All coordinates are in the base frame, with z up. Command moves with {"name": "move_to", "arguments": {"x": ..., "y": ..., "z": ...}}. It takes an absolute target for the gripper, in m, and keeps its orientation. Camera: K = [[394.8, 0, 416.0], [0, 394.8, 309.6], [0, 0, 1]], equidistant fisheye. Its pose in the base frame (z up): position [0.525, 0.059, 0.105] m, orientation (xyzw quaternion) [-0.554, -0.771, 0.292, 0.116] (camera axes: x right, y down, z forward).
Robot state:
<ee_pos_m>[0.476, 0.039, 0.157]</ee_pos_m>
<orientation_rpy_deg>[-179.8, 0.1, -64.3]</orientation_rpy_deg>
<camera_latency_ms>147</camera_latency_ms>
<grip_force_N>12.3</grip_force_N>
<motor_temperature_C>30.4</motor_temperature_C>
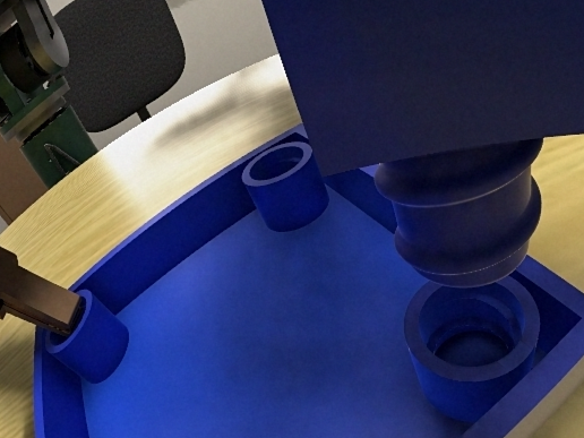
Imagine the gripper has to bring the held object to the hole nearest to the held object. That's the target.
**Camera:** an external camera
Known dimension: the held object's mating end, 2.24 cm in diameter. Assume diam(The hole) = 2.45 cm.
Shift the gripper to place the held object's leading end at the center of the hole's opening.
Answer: {"name": "move_to", "arguments": {"x": 0.471, "y": 0.037, "z": 0.127}}
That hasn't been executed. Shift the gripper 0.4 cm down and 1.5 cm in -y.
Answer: {"name": "move_to", "arguments": {"x": 0.476, "y": 0.024, "z": 0.153}}
